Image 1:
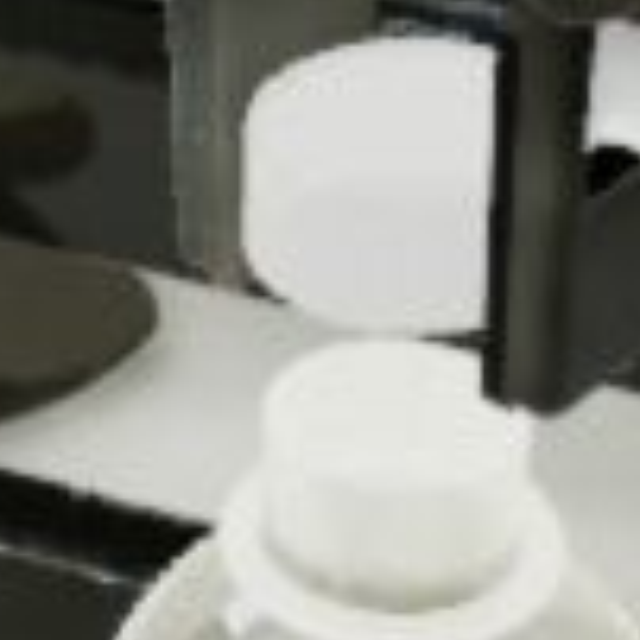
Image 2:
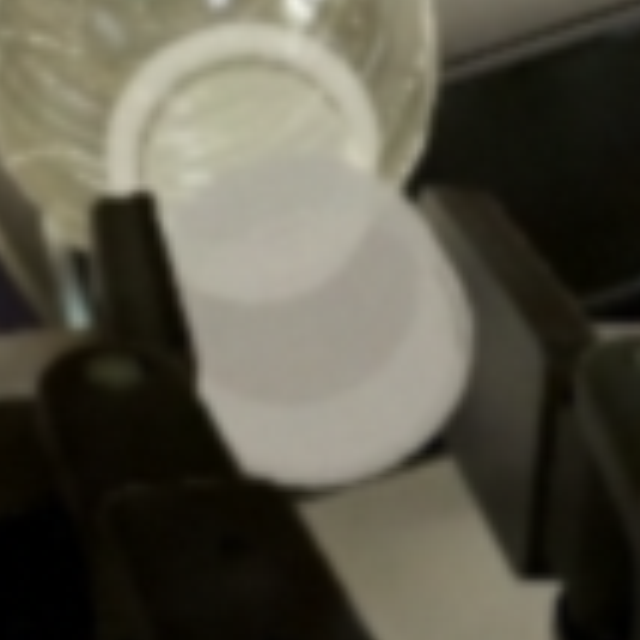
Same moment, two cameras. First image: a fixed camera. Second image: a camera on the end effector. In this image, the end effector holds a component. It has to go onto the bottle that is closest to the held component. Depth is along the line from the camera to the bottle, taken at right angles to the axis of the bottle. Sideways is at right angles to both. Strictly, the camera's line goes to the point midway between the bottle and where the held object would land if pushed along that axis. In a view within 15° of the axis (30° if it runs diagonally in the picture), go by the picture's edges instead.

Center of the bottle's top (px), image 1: x=394, y=410
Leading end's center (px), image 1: x=411, y=243
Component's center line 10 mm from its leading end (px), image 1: x=414, y=144
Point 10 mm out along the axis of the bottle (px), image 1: x=397, y=319
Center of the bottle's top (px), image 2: x=261, y=203
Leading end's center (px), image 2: x=292, y=290
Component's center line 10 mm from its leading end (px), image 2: x=311, y=337
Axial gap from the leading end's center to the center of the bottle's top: 16.7 mm
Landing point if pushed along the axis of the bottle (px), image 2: x=265, y=222
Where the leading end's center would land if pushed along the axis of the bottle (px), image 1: x=404, y=398
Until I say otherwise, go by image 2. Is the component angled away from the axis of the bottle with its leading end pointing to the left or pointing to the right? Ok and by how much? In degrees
0°
